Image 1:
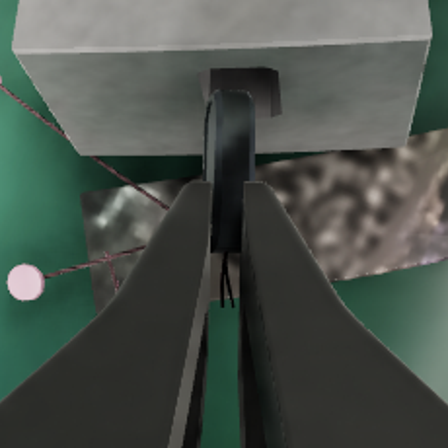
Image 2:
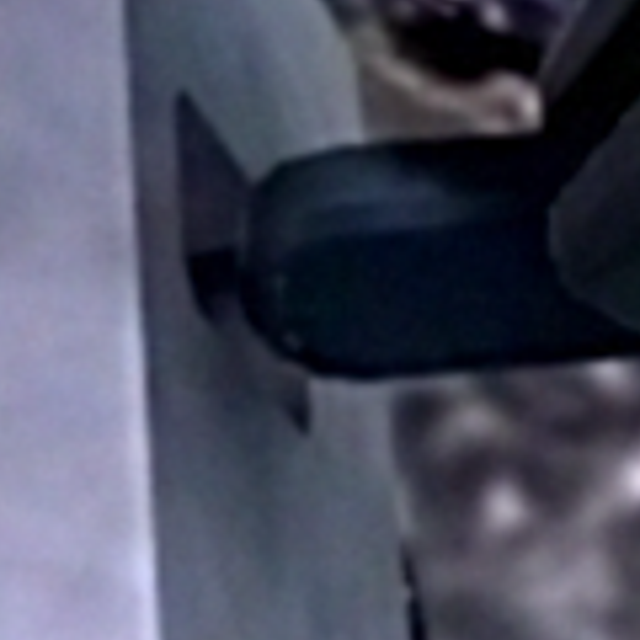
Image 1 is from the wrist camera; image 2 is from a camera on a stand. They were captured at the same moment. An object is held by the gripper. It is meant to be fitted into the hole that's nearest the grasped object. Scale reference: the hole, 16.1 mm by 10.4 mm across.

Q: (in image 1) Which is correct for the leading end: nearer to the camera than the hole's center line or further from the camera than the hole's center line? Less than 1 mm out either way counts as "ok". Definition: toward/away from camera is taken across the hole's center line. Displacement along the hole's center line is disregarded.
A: nearer

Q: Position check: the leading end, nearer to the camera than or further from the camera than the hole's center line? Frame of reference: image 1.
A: nearer

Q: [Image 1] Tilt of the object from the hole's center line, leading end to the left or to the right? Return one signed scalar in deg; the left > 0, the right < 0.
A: 0

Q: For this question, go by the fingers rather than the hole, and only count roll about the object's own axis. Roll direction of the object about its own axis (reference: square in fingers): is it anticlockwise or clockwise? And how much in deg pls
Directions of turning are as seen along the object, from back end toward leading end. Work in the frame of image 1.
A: clockwise, 10 degrees

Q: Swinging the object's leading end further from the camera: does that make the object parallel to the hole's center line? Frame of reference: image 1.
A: yes

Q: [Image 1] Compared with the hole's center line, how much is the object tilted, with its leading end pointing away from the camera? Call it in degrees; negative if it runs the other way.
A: -11

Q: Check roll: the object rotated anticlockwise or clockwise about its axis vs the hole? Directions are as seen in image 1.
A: clockwise

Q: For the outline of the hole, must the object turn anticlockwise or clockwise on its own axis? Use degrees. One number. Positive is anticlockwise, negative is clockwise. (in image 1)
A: 16
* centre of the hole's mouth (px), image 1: (241, 94)
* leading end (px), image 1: (229, 91)
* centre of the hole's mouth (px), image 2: (246, 269)
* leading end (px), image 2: (241, 275)
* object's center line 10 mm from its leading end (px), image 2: (480, 256)
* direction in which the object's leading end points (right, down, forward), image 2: [-0.99, 0.09, -0.11]
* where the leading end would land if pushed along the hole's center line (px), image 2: (231, 277)
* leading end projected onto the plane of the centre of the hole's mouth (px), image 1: (229, 88)

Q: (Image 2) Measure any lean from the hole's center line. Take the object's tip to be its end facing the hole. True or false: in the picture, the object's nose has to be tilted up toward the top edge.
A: False

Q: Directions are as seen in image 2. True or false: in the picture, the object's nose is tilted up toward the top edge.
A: True
